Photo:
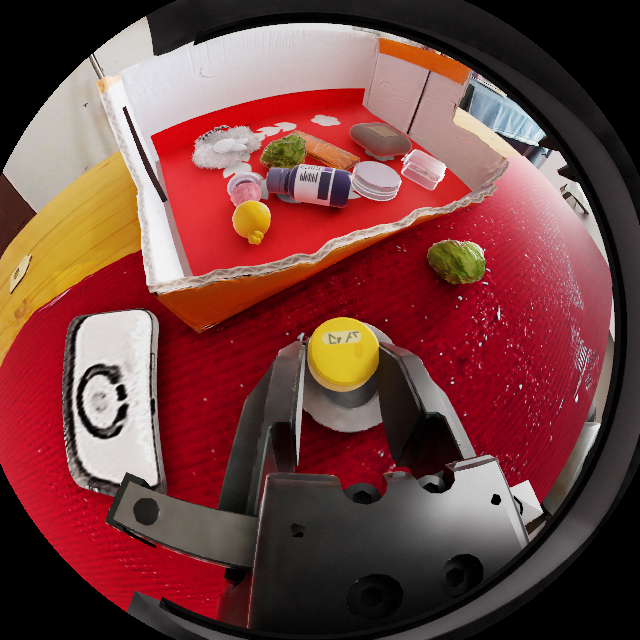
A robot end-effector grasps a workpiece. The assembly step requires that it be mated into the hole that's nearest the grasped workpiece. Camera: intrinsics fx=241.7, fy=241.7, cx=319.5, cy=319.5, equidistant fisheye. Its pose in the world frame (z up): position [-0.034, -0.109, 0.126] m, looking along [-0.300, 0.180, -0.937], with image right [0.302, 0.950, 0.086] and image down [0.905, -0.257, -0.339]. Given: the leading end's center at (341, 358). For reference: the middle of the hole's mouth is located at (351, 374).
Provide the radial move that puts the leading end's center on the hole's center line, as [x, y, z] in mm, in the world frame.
[8.5, 2.7, 0.0]
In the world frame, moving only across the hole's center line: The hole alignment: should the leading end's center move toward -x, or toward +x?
+x
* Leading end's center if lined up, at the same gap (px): (353, 373)
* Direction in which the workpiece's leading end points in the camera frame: [-0.04, 0.45, 0.89]
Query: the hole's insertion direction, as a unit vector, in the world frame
[0.00, 0.00, -1.00]
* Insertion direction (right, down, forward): [-0.09, 0.34, 0.94]
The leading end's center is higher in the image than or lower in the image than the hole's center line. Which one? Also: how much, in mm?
Higher, 7 mm
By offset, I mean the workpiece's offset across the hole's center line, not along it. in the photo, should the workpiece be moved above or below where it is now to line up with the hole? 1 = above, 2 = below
2
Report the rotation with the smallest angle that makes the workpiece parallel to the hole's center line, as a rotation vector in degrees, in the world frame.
[-1, 7, 0]
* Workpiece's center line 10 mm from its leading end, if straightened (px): (345, 353)
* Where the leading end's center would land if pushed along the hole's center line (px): (340, 359)
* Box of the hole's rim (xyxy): [317, 341, 384, 409]
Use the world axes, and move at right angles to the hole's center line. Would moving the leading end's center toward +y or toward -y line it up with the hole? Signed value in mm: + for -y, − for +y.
-3
